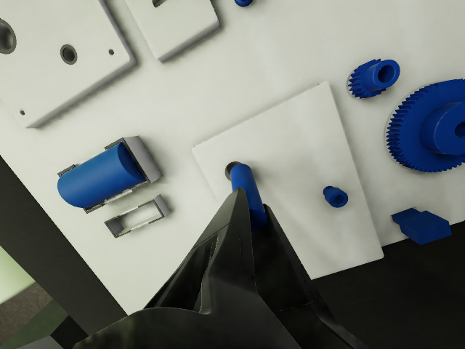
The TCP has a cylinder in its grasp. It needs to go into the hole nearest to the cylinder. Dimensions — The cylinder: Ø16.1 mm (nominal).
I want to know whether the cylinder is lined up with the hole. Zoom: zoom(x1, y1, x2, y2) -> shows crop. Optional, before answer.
zoom(200, 130, 300, 230)
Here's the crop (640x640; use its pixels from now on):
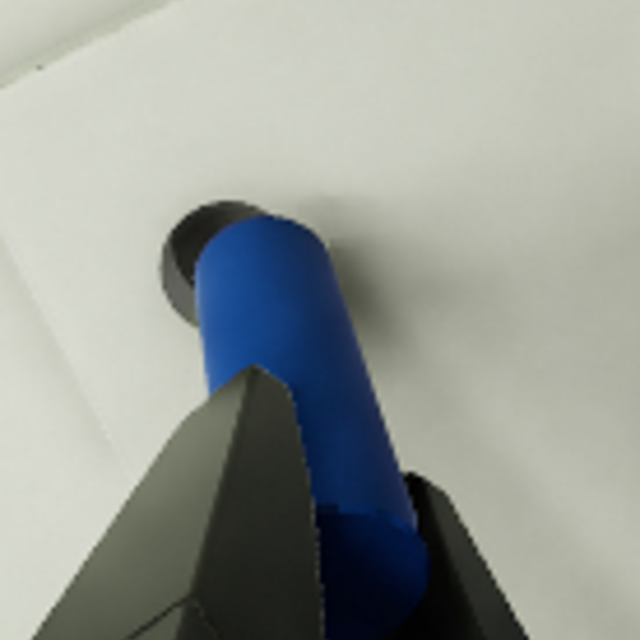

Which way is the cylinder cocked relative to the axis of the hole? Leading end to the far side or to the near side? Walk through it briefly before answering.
Leading end at (263, 275)
30 mm back along its center line: (298, 435)
If it were straight, that would be at (255, 363)
The difference has a component of 70.0 px to the far side
At about 10.2 px/mm, that's 70.0 / 10.2 = 6.9 mm
Its rear end leans asin(6.9 / 30) = 13° that way, so its leading end points to the near side
So: Near side

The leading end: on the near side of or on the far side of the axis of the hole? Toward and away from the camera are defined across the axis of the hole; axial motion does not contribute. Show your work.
Leading end at (263, 275), hole at (230, 270)
Gap along the axis ≈ 4.7 mm
Pushed straight in, it lands at (263, 265)
Its miss has a component of 10.0 px to the near side
Scale that way ≈ 8.07 px/mm
Offset = 10.0 / 8.07 = 1.2 mm
So: Near side
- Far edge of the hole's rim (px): (221, 337)
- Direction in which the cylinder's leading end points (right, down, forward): [-0.07, -0.50, 0.86]
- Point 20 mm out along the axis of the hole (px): (220, 321)
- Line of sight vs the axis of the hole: 15°
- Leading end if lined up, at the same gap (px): (228, 281)
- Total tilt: 16°
